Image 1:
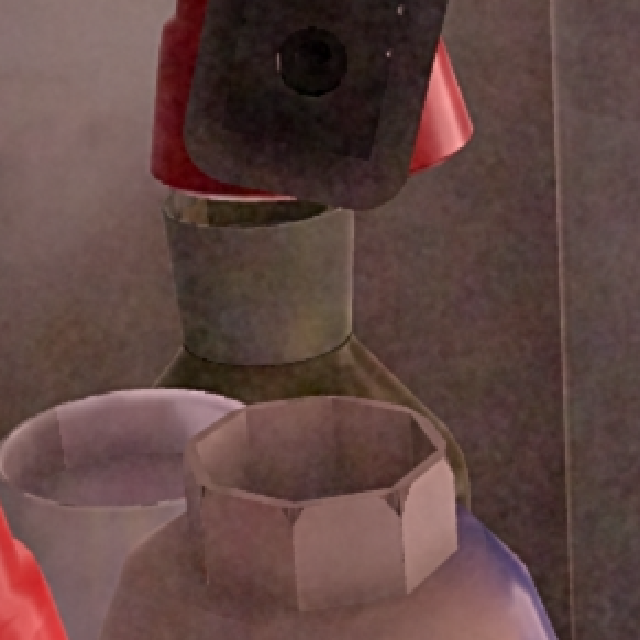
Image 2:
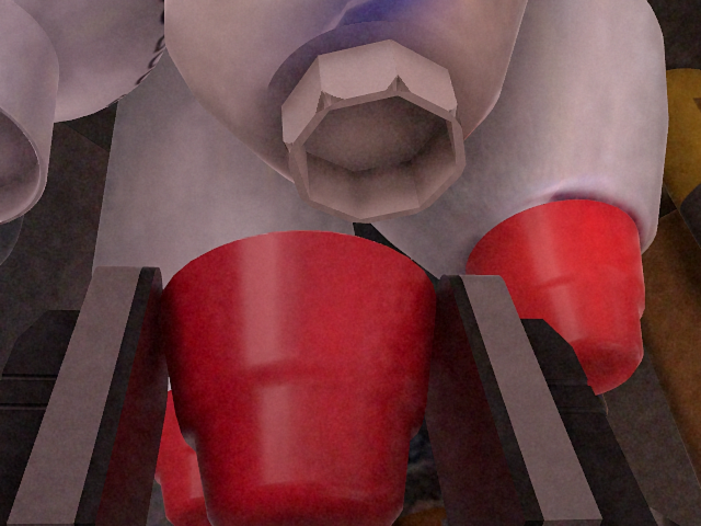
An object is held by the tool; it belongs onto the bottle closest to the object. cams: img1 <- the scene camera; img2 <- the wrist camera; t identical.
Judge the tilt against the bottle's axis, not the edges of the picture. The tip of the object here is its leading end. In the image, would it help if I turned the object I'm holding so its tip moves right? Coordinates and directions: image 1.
No

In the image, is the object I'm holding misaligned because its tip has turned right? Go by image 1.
Yes

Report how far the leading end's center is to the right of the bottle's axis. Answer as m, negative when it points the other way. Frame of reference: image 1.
0.0017

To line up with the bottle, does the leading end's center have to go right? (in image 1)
No

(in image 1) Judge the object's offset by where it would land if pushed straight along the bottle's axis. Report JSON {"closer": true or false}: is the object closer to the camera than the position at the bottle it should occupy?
{"closer": false}

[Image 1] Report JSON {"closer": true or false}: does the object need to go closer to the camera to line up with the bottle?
{"closer": true}

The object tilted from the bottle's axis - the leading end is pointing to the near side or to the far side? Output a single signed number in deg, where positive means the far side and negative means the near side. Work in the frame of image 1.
-1

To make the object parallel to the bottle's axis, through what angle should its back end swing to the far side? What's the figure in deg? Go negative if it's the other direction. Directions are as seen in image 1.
-1
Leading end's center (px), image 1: (310, 154)
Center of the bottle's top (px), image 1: (314, 447)
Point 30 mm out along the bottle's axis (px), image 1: (295, 175)
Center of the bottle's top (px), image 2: (378, 162)
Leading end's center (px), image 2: (299, 310)
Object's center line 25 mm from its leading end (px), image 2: (306, 504)
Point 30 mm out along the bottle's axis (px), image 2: (404, 322)
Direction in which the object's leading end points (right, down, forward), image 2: [-0.07, -0.81, 0.59]
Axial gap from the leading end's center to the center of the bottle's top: 0.0281 m
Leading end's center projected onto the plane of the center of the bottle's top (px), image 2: (290, 159)
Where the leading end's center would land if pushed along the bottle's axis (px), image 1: (326, 395)

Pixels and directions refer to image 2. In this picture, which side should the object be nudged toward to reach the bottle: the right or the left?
It should be nudged toward the right.
